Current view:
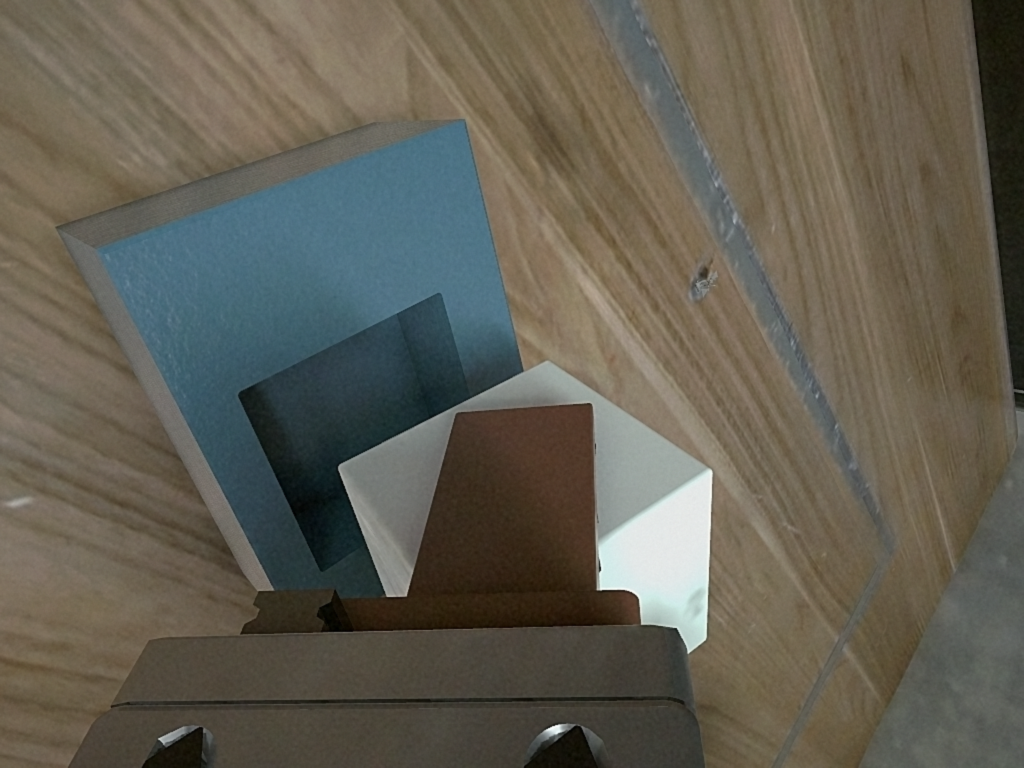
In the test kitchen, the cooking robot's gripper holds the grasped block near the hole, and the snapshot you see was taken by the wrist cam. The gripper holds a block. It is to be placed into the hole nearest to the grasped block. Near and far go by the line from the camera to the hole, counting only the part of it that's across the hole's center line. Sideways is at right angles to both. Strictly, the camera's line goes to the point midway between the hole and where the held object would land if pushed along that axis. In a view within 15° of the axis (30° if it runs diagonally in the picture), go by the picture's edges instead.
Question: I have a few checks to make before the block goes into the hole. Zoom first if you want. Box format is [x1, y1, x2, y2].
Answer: [120, 258, 630, 768]
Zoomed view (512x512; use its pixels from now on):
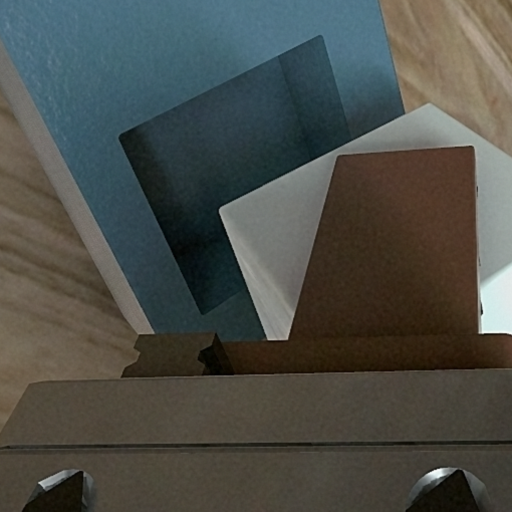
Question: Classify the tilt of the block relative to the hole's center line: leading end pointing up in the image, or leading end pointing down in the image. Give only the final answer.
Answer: Up
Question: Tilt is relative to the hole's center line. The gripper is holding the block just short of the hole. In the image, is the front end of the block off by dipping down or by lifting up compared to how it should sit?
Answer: up
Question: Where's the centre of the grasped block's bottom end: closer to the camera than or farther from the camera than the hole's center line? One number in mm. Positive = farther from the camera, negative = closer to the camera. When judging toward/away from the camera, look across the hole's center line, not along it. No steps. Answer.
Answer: +10.0
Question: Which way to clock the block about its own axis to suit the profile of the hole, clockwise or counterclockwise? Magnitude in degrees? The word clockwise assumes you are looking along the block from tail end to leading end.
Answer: 0 degrees
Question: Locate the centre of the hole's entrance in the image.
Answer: (262, 174)
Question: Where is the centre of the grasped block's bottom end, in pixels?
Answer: (350, 235)
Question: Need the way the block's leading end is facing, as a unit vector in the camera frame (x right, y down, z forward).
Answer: [-0.55, -0.42, 0.72]
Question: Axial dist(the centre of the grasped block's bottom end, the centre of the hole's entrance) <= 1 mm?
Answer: No
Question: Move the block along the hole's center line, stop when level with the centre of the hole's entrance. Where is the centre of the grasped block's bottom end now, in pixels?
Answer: (285, 195)
